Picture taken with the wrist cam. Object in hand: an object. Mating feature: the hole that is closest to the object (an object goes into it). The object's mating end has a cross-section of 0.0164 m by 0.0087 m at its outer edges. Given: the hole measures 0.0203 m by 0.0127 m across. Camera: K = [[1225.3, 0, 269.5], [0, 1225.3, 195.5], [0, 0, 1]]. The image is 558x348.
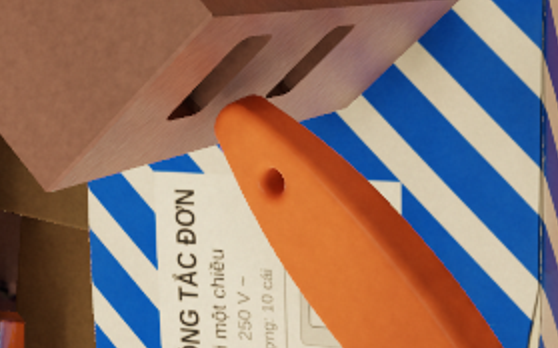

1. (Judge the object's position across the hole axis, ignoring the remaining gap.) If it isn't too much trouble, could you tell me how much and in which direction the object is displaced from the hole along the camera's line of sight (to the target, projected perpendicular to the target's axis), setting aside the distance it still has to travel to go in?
10.0 mm away from the camera

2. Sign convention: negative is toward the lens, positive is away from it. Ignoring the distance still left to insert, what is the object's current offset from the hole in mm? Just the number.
10.0

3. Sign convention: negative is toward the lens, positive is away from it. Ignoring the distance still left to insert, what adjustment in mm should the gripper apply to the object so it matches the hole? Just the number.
-10.0
